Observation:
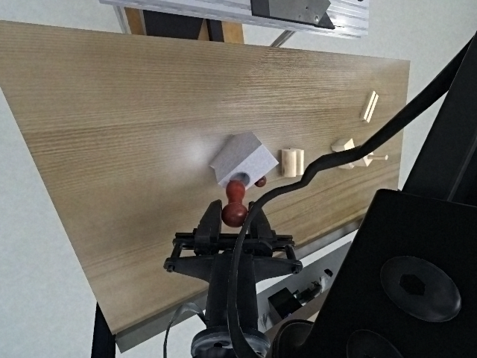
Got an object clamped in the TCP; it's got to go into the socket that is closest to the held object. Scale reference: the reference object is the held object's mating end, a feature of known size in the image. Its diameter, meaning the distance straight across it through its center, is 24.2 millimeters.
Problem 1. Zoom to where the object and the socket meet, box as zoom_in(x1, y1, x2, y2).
zoom_in(180, 150, 280, 250)
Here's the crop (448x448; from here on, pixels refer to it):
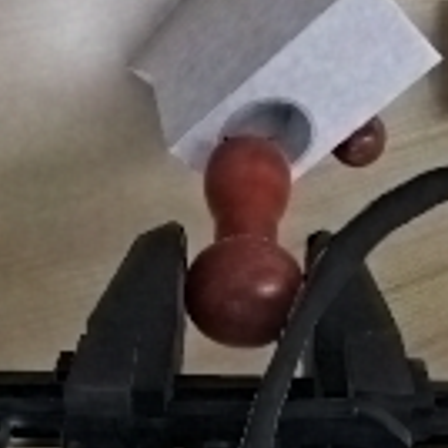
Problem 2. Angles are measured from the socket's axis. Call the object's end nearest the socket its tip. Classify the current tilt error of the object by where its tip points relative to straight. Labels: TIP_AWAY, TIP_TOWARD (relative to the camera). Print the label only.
TIP_AWAY
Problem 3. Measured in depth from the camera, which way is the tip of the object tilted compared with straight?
Away from the camera
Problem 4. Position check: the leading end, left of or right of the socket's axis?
left
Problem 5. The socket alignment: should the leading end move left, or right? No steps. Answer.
right
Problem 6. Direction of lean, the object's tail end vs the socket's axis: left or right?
left
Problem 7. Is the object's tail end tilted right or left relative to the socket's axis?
left
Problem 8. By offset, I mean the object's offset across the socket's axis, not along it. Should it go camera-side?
Yes.
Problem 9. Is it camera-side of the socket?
No.
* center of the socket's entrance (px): [267, 139]
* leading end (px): [248, 167]
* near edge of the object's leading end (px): [236, 134]
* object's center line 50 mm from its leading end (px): [244, 302]
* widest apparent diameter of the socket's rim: 91 px
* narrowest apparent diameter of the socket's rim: 70 px
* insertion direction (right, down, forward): [-0.23, -0.58, 0.78]
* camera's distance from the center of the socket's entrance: 20.5 cm
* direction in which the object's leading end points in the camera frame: [0.00, -0.56, 0.83]
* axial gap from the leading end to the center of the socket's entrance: 4.7 mm
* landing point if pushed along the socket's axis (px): [244, 157]
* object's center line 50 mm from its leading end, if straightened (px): [297, 305]
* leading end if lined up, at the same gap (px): [271, 149]
